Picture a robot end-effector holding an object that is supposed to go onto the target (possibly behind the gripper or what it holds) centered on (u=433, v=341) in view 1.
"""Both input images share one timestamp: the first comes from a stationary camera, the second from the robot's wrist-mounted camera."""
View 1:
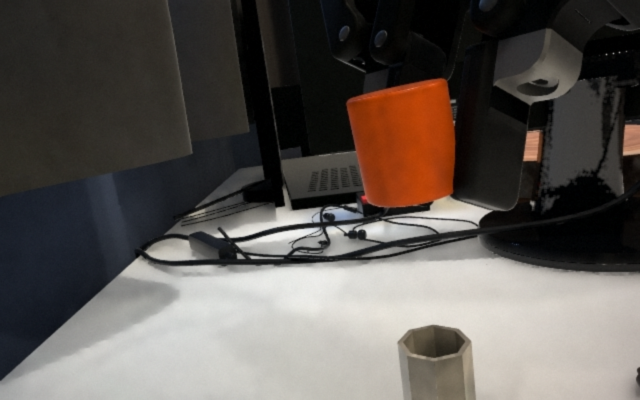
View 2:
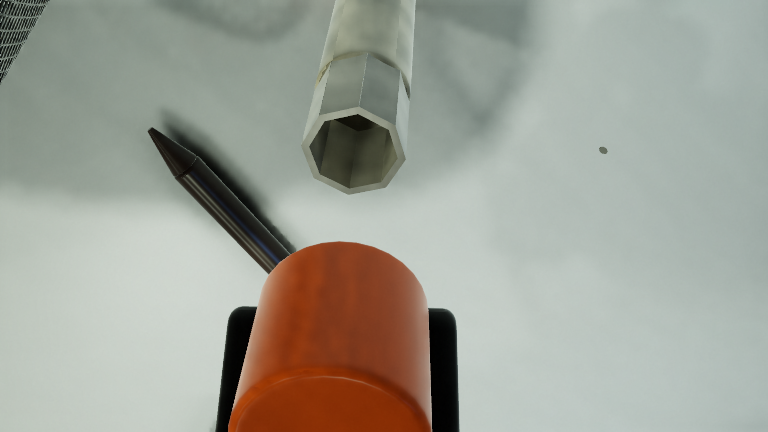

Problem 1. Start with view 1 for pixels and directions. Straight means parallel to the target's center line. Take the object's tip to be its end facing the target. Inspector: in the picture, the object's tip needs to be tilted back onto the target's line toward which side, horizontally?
Left

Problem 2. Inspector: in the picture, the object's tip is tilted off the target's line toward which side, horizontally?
Right

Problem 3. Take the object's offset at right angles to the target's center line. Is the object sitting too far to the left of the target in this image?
Yes

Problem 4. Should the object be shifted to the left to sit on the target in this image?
No

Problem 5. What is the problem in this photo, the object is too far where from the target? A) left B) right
A

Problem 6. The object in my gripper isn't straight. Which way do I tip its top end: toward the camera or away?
Away from the camera.

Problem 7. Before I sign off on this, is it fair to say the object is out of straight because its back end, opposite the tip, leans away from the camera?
No

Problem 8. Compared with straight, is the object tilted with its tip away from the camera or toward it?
It's tilted with its tip away from the camera.

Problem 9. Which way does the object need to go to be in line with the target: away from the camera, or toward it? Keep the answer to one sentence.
It needs to go toward the camera.
